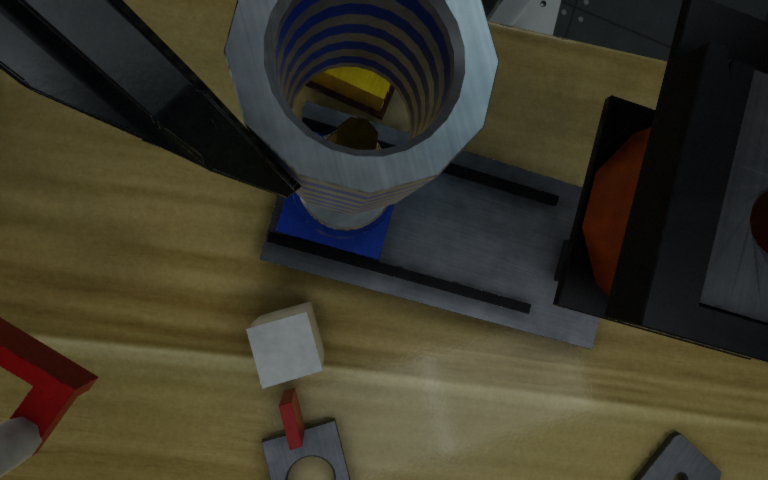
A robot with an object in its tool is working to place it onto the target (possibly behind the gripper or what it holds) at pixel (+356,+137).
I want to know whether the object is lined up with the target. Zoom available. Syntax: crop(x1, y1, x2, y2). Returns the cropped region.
crop(210, 20, 480, 290)
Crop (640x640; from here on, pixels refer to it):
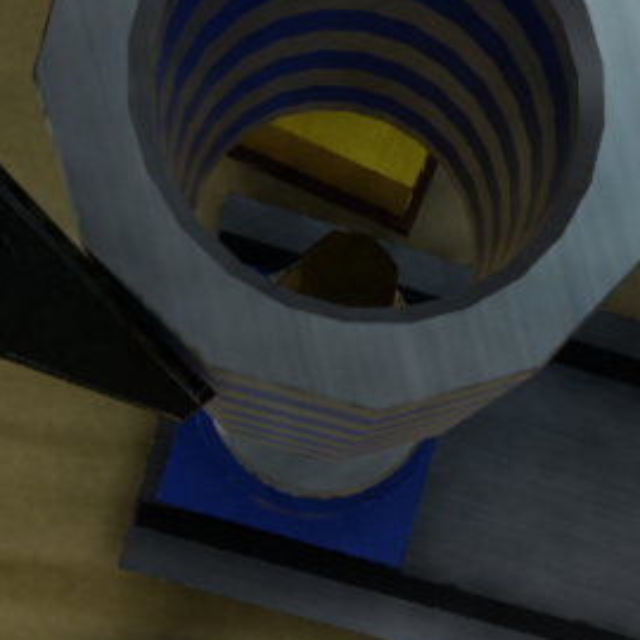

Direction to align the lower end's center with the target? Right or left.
Right

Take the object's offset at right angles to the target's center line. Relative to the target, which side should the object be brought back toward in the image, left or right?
Right

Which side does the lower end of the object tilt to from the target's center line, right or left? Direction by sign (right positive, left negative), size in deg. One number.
-1

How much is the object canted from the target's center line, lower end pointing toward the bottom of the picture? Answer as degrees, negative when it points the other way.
0

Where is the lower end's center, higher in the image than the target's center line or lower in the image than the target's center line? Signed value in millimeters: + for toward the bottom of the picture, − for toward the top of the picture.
-2.0

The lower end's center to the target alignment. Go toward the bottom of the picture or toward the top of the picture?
Down
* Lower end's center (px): [333, 254]
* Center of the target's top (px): [347, 278]
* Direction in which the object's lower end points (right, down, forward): [-0.14, 0.03, 0.99]
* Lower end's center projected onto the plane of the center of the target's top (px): [332, 261]
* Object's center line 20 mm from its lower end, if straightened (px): [343, 196]
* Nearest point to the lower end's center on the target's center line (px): [349, 271]
